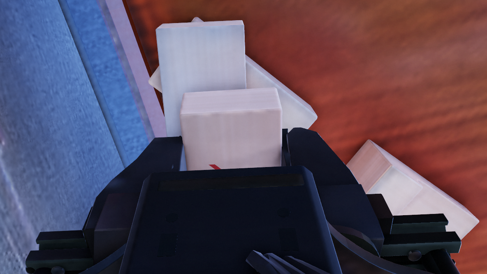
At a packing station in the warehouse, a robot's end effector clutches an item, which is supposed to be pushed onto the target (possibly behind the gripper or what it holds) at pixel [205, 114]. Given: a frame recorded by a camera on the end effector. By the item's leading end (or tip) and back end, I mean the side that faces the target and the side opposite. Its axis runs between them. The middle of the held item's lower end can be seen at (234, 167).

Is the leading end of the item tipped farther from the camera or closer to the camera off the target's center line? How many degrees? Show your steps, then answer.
Leading end at (234, 167)
10 mm back along its center line: (235, 185)
If it were straight, that would be at (235, 180)
The difference has a component of 5.4 px farther from the camera
At about 2.76 px/mm, that's 5.4 / 2.76 = 2.0 mm
Its back end leans asin(2.0 / 10) = 12° that way, so its leading end points closer to the camera
Answer: closer, 12 deg

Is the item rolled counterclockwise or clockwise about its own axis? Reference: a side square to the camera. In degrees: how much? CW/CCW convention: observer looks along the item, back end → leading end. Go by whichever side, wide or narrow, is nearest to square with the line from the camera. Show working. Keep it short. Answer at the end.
Across its leading end, its midline runs from (192, 170) to (277, 165)
Square to the camera, that would run from (192, 169) to (277, 165)
So it's rolled about 1° counterclockwise
Answer: counterclockwise, 1 deg

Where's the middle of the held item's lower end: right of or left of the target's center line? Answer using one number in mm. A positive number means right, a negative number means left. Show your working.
Leading end at (234, 167), target at (205, 114)
Gap along the axis ≈ 8.1 mm
Pushed straight on, it lands at (234, 158)
Its miss has a component of 29.4 px right
Scale that way ≈ 2.79 px/mm
Offset = 29.4 / 2.79 = 10.5 mm
Answer: +10.5

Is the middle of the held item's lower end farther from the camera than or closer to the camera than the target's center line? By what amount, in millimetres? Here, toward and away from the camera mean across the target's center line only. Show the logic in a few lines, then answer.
Leading end at (234, 167), target at (205, 114)
Gap along the axis ≈ 8.1 mm
Pushed straight on, it lands at (234, 158)
Its miss has a component of 43.3 px farther from the camera
Scale that way ≈ 2.61 px/mm
Offset = 43.3 / 2.61 = 16.6 mm
Answer: farther, 16.6 mm

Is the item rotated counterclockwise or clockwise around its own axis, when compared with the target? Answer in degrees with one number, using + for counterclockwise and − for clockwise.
+1

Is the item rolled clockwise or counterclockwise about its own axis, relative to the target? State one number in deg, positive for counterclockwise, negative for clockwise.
+1

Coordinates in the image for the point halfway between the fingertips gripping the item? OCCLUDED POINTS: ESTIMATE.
(233, 152)

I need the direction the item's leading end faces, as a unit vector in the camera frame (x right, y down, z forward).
[-0.02, -0.51, 0.86]

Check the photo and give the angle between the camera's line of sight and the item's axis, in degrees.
36 deg
